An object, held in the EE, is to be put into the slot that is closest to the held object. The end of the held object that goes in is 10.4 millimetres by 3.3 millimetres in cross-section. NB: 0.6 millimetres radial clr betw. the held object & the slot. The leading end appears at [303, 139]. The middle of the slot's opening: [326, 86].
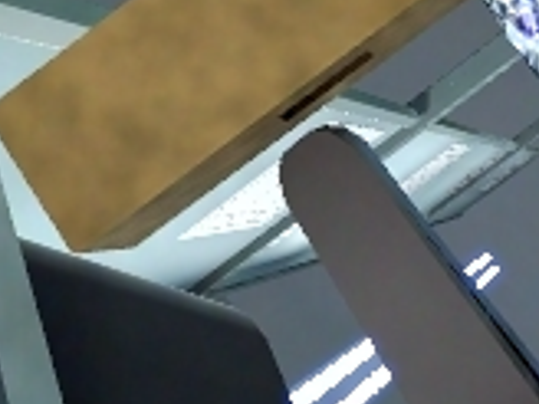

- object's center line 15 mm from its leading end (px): [390, 264]
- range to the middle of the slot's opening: 11.3 cm
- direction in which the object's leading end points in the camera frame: [-0.58, -0.78, 0.23]
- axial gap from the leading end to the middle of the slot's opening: 3.7 mm
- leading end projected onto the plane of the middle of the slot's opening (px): [283, 110]
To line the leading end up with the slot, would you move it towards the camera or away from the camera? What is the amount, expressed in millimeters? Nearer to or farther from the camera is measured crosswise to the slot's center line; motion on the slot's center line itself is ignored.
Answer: 2.9 mm away
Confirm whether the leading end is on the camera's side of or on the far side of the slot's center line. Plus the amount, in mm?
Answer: 2.9 mm to the camera's side
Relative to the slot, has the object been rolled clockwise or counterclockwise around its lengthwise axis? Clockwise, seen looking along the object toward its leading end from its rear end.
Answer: counterclockwise
